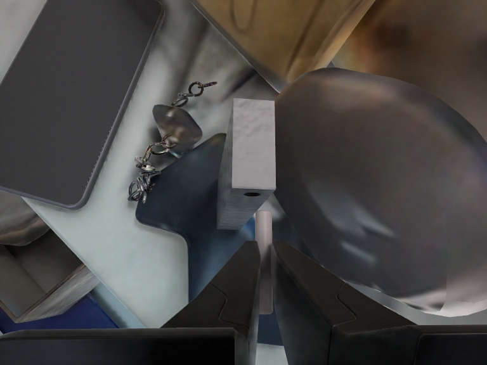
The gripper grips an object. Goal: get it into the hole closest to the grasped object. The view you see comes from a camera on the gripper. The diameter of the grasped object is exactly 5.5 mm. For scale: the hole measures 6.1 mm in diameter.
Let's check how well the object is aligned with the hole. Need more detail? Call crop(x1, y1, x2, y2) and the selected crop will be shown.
crop(190, 170, 330, 310)
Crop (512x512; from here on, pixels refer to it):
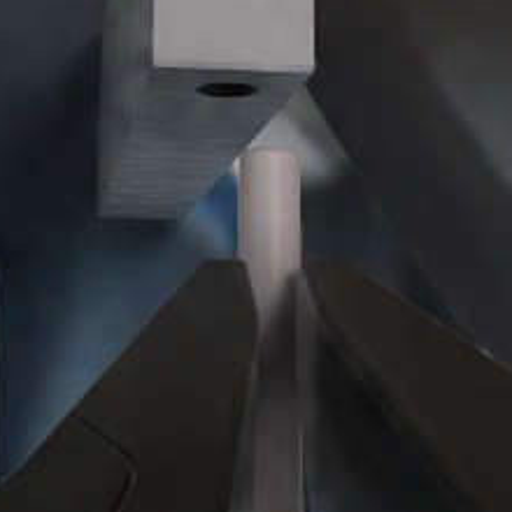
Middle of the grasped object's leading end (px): (269, 149)
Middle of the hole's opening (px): (227, 90)
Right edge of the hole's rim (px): (260, 90)
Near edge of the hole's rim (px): (227, 82)
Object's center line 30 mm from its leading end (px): (270, 490)
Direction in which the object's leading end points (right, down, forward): [0.01, -0.98, 0.19]
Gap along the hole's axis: 6.2 mm
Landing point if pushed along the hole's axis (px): (268, 84)

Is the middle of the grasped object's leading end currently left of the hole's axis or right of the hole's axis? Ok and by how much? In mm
Right, 3.9 mm

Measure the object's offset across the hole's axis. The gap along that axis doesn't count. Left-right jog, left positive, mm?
3.9 mm

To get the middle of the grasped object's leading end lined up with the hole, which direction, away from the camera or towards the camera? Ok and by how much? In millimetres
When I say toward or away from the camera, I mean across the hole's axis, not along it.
Away, 2.3 mm

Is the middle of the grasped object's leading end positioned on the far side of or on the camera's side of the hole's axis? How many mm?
Camera's side, 2.3 mm

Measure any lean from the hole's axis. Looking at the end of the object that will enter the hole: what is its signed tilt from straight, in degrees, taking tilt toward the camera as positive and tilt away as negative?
4°

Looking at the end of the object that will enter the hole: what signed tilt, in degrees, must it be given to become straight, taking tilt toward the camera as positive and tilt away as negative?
-4°
